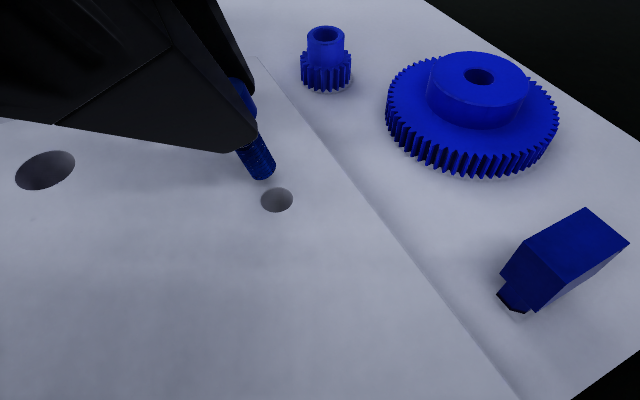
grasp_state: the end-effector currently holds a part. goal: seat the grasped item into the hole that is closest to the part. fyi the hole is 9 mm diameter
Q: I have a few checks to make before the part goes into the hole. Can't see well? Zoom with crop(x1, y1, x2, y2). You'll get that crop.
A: crop(220, 120, 330, 230)
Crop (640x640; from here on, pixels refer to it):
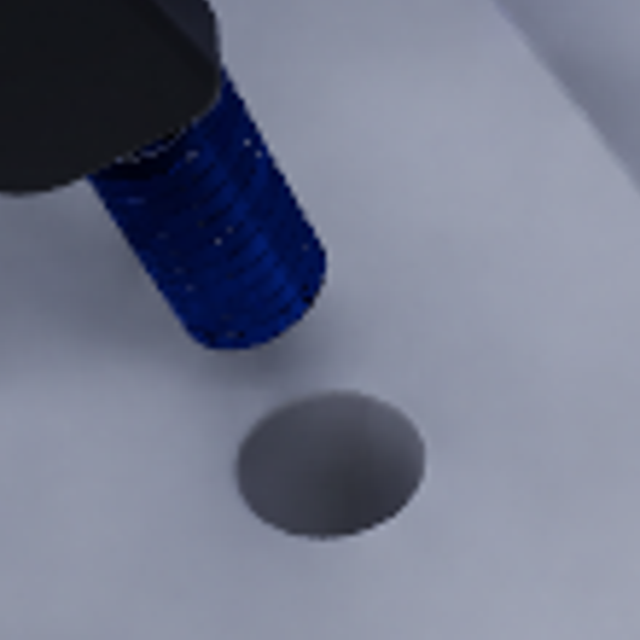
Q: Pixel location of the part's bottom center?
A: (253, 286)
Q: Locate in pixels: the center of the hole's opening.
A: (330, 460)
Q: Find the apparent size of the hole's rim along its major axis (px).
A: 186 px
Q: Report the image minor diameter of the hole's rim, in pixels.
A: 140 px
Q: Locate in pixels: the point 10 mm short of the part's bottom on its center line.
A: (173, 152)
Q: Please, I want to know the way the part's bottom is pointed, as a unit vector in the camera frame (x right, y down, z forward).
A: [0.26, 0.56, 0.79]
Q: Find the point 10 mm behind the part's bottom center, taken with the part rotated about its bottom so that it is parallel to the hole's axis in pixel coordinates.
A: (227, 139)
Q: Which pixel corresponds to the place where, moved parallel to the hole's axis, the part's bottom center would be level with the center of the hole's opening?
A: (263, 346)
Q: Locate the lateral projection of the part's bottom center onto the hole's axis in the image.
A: (321, 401)
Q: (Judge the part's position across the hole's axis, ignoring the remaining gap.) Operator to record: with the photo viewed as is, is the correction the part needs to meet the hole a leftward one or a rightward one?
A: Rightward
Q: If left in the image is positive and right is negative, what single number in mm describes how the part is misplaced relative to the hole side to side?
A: +2.4 mm
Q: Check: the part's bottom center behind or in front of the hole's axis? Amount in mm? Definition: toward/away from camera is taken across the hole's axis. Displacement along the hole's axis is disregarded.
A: Behind, 8.3 mm
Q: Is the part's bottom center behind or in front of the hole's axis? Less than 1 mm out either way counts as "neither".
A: Behind
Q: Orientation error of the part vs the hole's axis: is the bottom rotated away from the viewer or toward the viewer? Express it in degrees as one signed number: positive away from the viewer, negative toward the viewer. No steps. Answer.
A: 0
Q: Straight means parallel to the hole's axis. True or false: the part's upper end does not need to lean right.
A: false
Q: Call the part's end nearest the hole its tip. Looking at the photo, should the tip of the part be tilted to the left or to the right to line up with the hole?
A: To the left.
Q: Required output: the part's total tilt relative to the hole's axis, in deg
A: 15°
